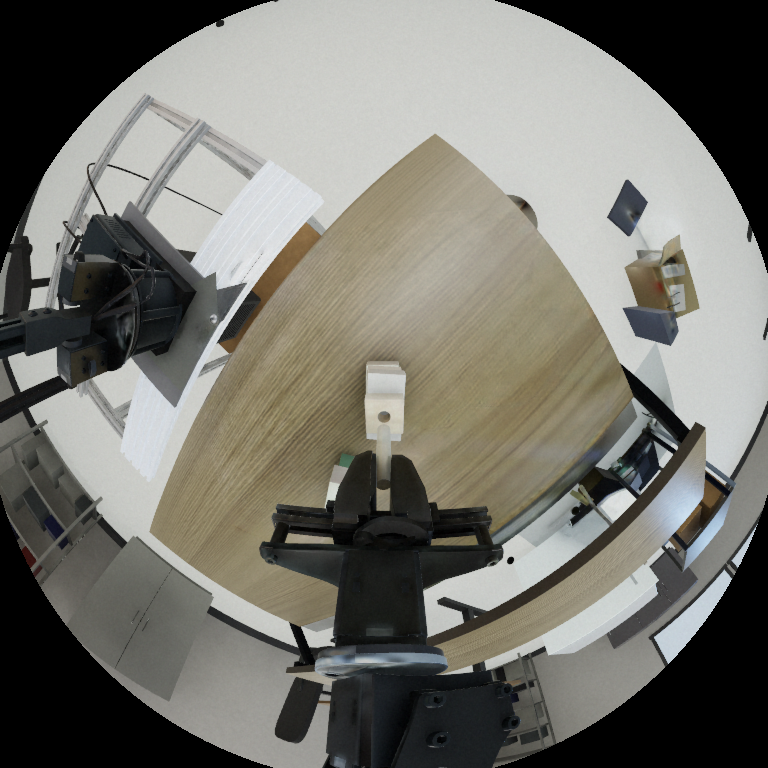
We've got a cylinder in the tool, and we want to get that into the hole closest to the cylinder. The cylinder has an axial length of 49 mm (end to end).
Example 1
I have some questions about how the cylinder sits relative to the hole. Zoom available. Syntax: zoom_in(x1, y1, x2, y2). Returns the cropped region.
zoom_in(340, 360, 440, 460)
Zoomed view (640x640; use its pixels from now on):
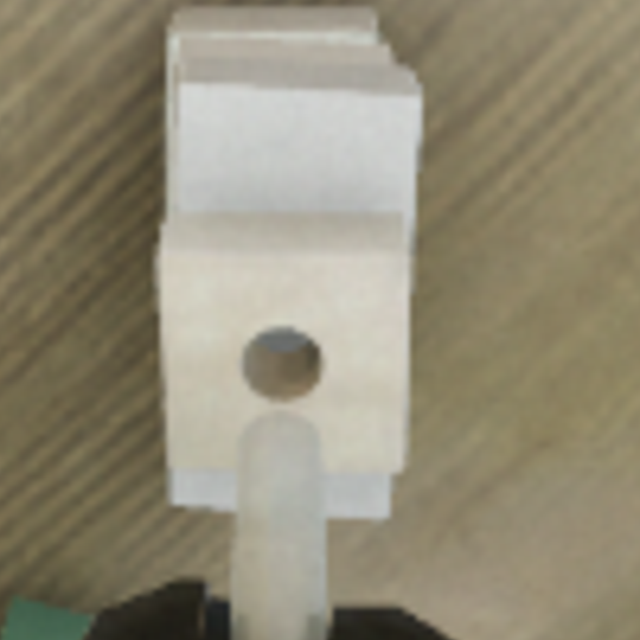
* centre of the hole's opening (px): [282, 365]
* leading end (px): [280, 445]
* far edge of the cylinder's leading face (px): [280, 478]
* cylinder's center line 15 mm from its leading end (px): [279, 537]
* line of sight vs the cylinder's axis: 37 degrees
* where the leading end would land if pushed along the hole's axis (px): [281, 328]
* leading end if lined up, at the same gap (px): [280, 487]
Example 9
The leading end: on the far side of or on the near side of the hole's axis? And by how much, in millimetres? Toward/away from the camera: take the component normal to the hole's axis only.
5 mm to the near side
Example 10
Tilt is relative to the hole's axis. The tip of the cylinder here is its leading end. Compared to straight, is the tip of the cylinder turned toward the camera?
Yes
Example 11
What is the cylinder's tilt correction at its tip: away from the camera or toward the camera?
The tip needs 10° away from the camera.
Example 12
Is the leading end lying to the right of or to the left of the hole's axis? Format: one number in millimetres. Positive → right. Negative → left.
0
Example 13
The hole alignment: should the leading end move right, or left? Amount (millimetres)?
0 mm
